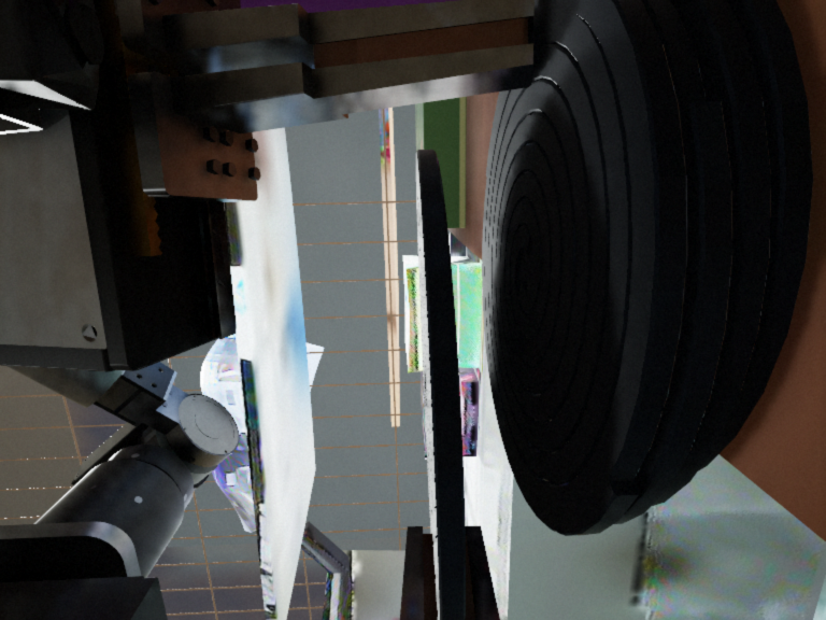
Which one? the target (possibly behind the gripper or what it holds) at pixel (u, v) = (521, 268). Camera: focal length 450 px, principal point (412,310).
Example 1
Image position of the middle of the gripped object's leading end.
(440,384)
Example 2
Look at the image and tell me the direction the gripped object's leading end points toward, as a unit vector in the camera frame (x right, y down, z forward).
[1.00, -0.04, -0.01]
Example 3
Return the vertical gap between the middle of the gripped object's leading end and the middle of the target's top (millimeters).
20.5 mm
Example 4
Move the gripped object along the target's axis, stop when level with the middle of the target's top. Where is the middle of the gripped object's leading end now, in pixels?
(516,382)
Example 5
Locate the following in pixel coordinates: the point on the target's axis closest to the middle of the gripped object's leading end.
(439,271)
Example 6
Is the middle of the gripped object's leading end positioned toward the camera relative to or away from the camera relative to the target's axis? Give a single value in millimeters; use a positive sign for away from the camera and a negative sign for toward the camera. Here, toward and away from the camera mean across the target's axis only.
+10.4
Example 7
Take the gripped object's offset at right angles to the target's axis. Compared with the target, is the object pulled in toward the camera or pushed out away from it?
Pushed out
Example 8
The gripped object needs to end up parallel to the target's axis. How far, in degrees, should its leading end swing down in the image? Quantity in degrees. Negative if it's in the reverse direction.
+1
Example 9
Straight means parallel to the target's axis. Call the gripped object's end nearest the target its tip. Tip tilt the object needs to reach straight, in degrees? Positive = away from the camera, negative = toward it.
+2°
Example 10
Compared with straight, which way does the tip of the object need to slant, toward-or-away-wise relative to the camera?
Away from the camera
